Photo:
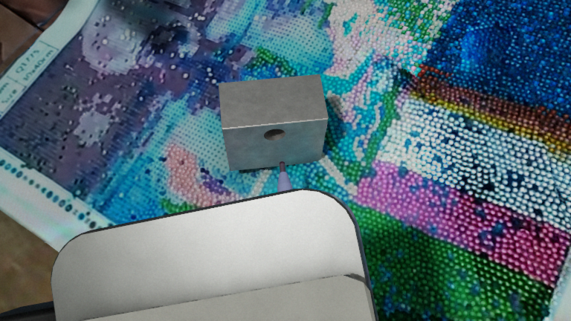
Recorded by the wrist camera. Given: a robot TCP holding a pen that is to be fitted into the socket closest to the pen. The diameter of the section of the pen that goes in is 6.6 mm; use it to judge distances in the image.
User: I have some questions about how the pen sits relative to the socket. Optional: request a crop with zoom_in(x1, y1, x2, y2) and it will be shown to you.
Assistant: zoom_in(230, 120, 330, 220)
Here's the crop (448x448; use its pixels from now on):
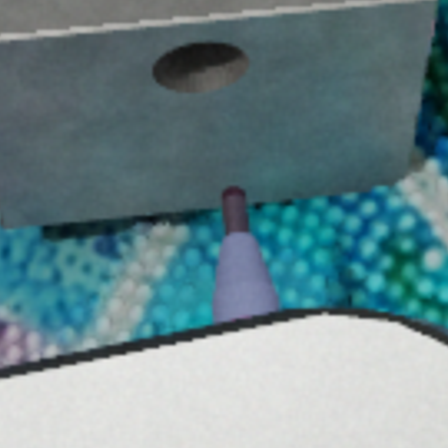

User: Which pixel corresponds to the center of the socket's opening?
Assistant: (200, 67)

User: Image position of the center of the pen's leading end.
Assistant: (232, 191)

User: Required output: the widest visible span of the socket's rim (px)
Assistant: 97 px

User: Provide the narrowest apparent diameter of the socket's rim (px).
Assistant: 50 px

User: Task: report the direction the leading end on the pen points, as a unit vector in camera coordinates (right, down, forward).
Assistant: [-0.10, -0.83, 0.55]

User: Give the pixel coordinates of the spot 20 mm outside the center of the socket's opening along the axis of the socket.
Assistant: (223, 239)

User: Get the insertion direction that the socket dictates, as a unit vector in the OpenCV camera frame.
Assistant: [-0.12, -0.88, 0.46]

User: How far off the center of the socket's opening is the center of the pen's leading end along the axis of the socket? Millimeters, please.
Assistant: 15.1 mm

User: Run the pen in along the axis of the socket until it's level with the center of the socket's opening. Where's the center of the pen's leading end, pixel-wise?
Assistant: (215, 63)

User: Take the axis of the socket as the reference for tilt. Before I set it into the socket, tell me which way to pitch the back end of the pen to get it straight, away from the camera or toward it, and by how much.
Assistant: Away from the camera by 6°
